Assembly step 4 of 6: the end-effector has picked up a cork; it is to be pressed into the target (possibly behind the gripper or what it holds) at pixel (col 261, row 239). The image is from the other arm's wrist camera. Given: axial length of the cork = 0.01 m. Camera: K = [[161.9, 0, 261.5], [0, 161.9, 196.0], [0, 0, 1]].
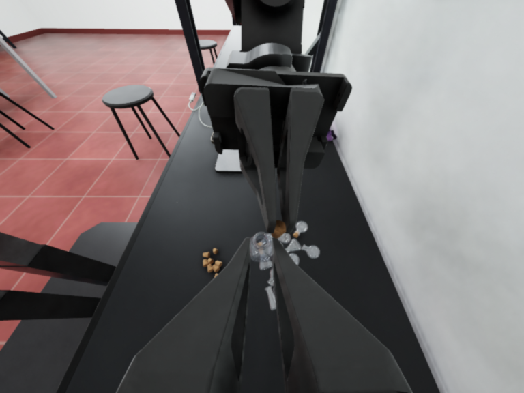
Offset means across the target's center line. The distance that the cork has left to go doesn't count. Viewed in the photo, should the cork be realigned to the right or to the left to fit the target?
Left

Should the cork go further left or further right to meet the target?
left

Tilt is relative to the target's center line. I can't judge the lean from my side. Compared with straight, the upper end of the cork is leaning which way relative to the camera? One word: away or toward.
away

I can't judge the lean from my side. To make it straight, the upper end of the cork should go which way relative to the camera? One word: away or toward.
toward

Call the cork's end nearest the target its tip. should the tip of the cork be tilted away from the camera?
yes

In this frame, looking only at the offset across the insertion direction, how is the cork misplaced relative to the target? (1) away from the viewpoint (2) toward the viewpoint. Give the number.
1

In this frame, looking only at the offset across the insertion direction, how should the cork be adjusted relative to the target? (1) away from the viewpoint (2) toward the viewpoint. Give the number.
2

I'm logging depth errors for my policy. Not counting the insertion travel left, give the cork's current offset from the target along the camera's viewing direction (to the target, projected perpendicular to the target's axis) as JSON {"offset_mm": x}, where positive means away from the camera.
{"offset_mm": 3.1}

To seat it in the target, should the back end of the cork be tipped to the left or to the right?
left

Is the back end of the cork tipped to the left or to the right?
right

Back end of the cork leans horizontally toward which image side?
Right
